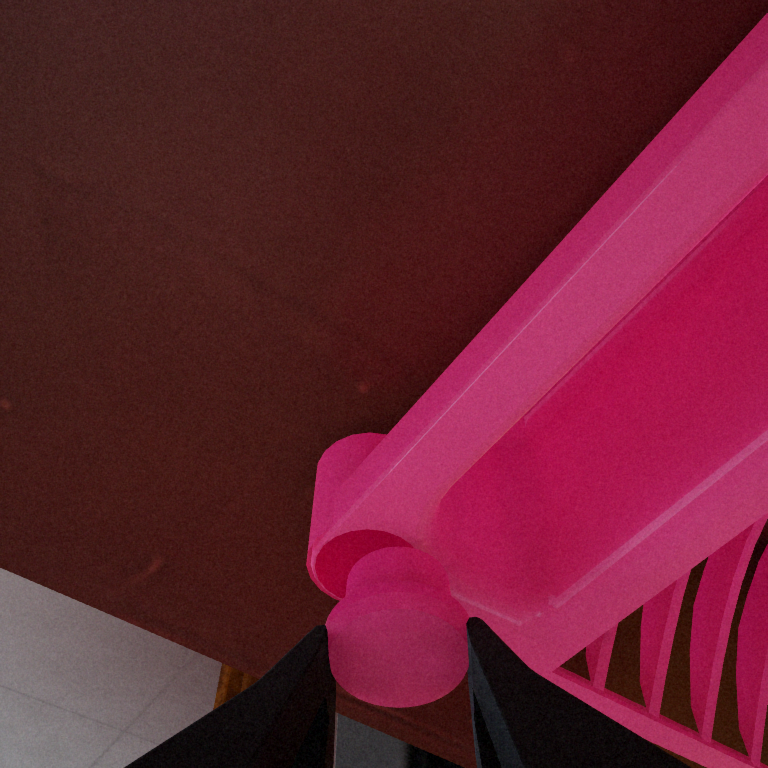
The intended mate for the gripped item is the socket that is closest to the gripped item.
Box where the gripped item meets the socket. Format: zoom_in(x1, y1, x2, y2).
zoom_in(260, 448, 580, 768)
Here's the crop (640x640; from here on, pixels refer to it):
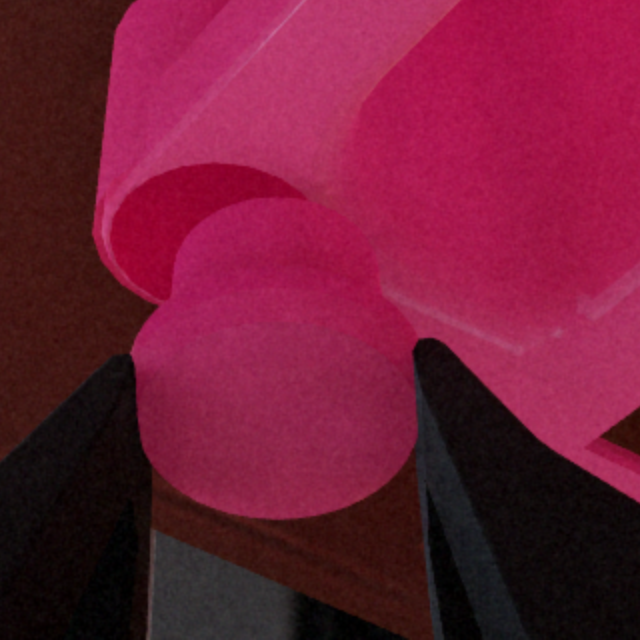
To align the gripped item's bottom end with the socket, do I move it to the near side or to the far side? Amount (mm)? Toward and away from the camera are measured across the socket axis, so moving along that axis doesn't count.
2.3 mm to the far side
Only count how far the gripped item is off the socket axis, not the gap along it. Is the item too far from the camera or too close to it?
Too close to the camera, by 2.3 mm.
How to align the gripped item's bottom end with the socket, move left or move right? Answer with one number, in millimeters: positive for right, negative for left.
-6.5
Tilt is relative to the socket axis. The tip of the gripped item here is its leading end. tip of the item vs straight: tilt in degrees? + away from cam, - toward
+5°
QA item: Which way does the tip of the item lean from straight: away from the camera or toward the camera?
The tip leans 5° away from the camera.
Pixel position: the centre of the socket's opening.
(216, 239)
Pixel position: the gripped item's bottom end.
(276, 276)
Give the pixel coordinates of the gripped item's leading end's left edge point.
(173, 275)
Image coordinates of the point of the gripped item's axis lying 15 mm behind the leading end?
(277, 384)
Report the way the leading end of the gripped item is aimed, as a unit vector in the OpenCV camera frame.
[0.01, -0.49, 0.87]
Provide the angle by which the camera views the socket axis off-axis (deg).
48
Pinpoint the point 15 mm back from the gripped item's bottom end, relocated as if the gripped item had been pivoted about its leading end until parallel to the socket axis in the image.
(278, 393)
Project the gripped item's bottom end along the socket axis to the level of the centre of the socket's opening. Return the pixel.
(275, 225)
